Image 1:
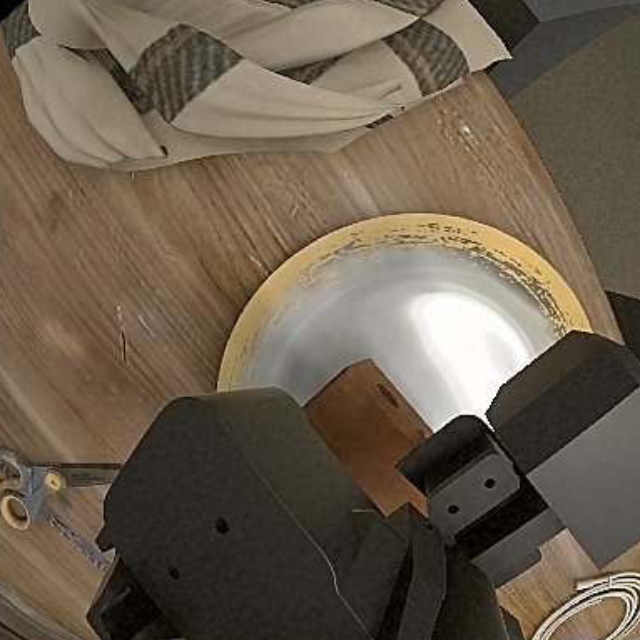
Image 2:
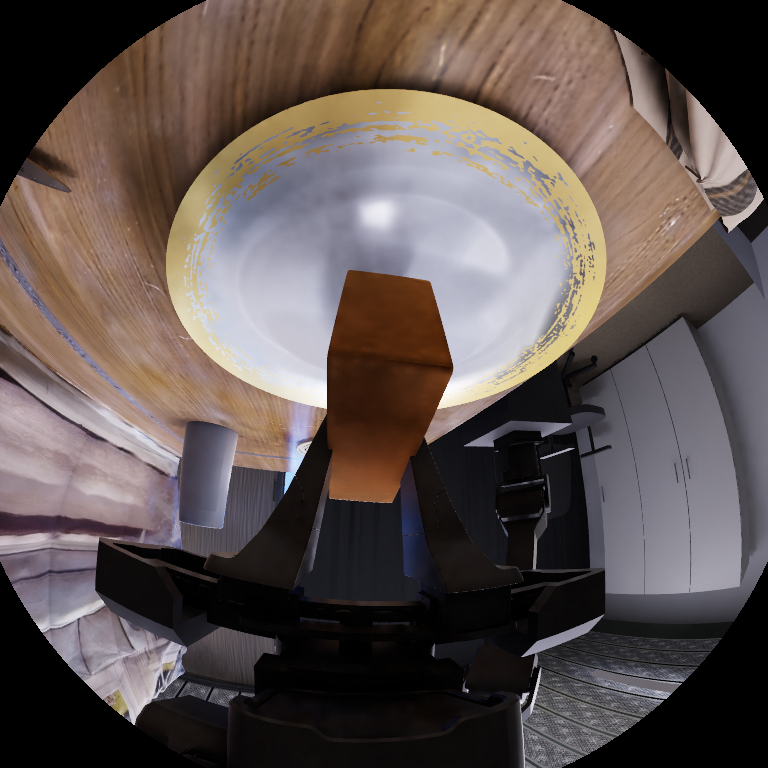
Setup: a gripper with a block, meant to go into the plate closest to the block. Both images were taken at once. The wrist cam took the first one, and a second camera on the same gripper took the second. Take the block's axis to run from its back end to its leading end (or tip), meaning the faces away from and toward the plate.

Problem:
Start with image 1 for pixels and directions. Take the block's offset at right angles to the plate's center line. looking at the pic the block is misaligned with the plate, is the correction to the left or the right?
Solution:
to the right
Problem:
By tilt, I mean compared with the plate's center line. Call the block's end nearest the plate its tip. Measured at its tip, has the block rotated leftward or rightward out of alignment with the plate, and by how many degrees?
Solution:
Rightward, 9°
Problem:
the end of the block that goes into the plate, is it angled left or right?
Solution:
right
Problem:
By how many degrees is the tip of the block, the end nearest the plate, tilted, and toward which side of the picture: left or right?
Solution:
9° to the right
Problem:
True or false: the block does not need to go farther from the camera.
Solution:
False
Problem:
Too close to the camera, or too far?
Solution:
Too close.
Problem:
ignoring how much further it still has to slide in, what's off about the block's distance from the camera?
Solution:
it's too close
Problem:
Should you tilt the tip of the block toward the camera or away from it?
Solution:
toward
